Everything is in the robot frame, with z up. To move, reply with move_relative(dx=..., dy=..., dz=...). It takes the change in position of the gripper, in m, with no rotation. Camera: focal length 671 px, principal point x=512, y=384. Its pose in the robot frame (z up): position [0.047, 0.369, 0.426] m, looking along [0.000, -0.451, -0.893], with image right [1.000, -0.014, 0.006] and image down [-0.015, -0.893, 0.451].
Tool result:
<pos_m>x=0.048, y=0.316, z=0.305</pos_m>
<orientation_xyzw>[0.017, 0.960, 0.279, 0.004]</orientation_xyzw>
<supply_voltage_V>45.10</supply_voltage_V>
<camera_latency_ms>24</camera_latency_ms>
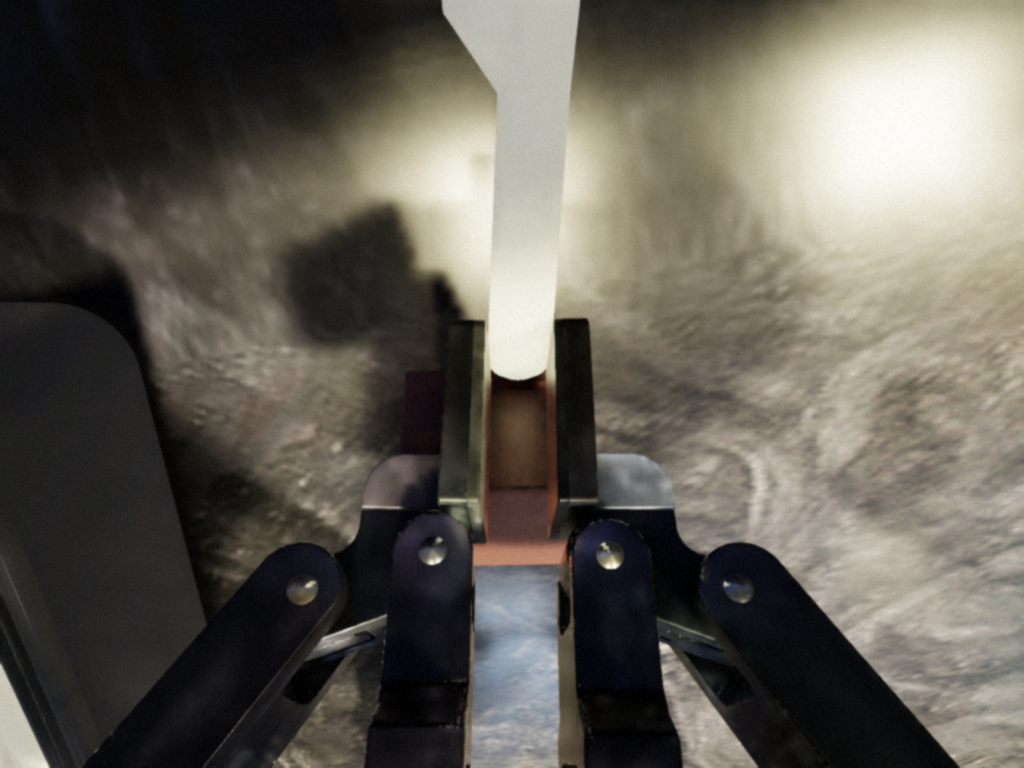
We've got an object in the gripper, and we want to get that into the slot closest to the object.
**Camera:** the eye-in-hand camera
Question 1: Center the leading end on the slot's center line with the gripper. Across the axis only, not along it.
move_relative(dx=0.002, dy=0.000, dz=-0.001)
